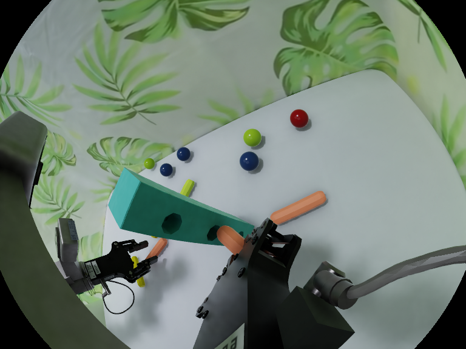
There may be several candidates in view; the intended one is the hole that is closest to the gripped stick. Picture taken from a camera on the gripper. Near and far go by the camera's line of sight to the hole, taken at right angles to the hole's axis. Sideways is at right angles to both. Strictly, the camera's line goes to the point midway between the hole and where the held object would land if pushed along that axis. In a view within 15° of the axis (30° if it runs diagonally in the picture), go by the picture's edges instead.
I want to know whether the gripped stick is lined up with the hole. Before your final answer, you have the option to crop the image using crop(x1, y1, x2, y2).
crop(170, 180, 270, 280)
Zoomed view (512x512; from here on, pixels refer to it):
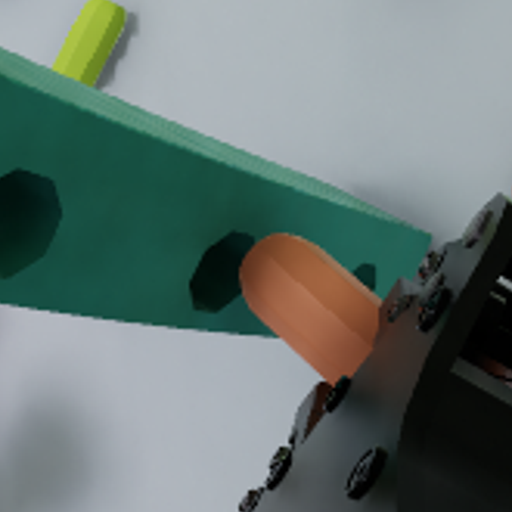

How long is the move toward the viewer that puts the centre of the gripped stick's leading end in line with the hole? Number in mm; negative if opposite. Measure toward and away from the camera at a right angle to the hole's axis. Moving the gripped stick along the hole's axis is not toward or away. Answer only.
1

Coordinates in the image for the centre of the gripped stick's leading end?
(262, 257)

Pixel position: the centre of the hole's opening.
(224, 273)

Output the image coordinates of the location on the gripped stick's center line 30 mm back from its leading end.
(359, 344)

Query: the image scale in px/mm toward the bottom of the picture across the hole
4.5

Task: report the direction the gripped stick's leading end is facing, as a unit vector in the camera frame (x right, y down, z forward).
[-0.68, -0.43, 0.59]

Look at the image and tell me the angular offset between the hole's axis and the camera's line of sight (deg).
56°

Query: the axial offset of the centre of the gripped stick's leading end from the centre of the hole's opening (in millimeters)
5 mm

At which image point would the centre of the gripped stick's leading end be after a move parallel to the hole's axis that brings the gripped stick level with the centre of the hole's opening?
(244, 246)

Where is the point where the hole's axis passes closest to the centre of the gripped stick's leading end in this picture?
(241, 284)

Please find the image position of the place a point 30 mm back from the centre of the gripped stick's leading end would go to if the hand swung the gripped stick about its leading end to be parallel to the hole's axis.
(371, 321)
